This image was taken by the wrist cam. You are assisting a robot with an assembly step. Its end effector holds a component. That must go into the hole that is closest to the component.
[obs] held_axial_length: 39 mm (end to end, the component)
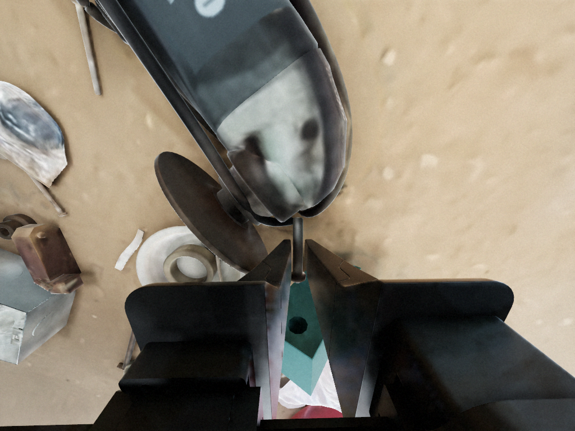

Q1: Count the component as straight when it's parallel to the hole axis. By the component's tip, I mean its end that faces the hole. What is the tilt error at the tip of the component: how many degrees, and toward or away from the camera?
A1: 12.2° toward the camera
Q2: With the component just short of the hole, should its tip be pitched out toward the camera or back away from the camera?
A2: Back away from the camera
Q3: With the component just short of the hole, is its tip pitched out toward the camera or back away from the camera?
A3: Out toward the camera
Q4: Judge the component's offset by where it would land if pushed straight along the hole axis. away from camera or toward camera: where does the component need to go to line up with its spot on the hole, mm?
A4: toward camera, 3.8 mm
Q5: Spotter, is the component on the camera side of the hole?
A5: No
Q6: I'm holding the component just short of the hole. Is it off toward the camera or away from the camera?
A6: It's off away from the camera.
